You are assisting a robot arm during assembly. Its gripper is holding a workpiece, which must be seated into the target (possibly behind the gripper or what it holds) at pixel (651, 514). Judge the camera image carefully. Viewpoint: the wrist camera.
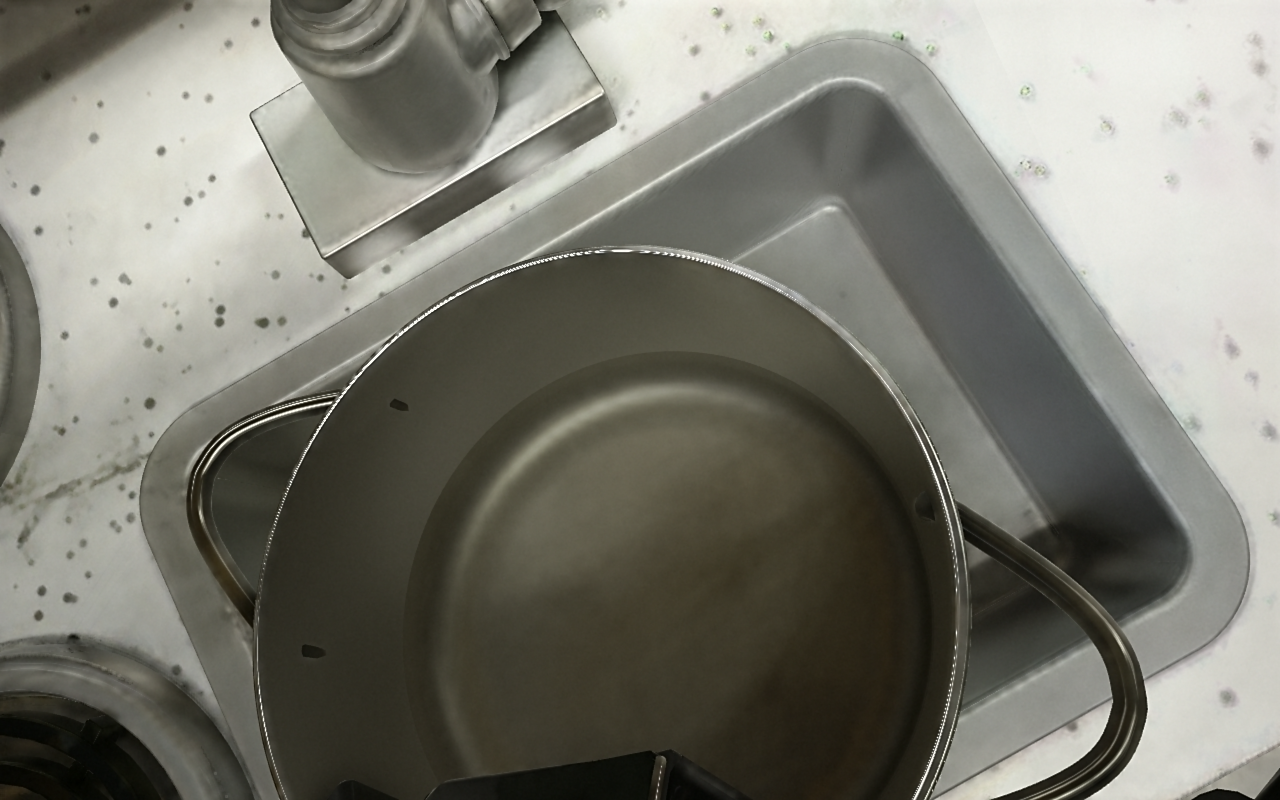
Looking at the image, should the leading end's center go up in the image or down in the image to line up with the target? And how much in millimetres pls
25 mm up
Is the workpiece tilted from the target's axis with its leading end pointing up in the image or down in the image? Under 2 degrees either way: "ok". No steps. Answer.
down
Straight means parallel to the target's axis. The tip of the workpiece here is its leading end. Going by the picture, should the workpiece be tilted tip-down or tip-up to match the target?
tip-up
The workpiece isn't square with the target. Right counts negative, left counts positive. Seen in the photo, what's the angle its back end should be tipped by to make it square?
-10°
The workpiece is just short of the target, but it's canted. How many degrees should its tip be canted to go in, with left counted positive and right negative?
+10°
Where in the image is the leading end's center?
[667, 617]
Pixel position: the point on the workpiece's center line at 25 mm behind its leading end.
[635, 608]
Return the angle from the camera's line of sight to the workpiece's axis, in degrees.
16
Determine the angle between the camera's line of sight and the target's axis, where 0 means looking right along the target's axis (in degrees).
7
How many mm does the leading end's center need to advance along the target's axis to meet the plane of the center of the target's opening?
Can't tell exactly when looking along the axis: roughly 11 to 38 mm. A look from the side would help.
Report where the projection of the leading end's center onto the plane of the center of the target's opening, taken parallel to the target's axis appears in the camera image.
[679, 611]
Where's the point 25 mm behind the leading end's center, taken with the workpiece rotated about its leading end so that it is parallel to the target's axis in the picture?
[655, 624]
